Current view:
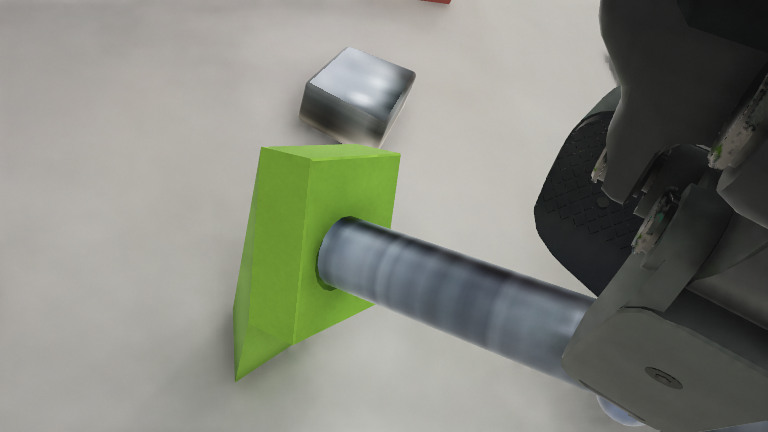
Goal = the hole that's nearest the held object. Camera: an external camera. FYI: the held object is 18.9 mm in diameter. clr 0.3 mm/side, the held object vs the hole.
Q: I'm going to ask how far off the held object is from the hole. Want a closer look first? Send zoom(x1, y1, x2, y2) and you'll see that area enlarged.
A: zoom(260, 80, 600, 420)
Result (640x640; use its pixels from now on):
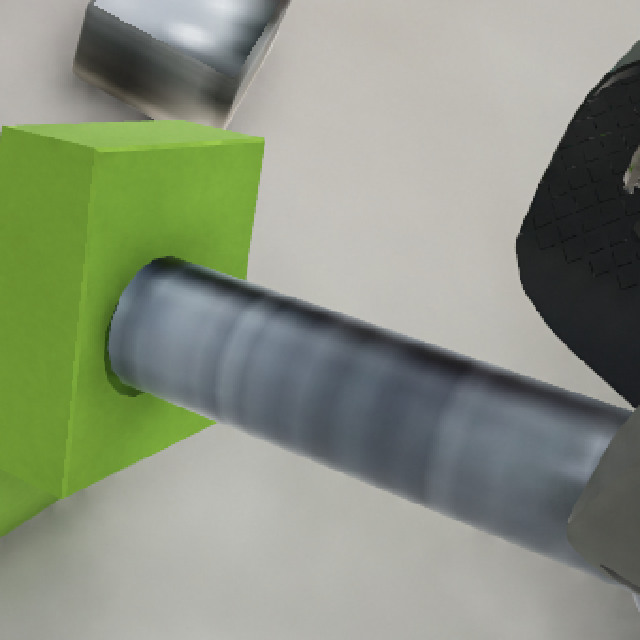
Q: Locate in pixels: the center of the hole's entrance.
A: [149, 331]
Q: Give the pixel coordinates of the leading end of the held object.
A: [142, 317]
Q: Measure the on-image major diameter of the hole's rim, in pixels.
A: 138
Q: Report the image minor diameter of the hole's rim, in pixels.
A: 76
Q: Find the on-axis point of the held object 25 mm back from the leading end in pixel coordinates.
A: [293, 373]
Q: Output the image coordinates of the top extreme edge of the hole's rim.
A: [172, 266]
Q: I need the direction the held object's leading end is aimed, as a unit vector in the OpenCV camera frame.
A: [-0.82, -0.26, 0.51]
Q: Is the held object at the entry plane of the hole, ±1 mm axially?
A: yes
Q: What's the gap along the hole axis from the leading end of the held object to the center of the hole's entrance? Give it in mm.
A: 0.2 mm
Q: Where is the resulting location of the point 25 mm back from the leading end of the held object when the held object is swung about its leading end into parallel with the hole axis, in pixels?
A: [295, 370]
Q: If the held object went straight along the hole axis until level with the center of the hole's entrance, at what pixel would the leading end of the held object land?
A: [141, 316]
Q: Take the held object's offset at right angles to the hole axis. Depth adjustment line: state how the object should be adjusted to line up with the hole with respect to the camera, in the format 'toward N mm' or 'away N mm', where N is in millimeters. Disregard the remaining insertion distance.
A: away 3.0 mm
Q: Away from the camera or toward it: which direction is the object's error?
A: Toward the camera.
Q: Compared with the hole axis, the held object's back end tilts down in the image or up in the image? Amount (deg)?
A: 1° down
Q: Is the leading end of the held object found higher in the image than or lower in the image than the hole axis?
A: higher
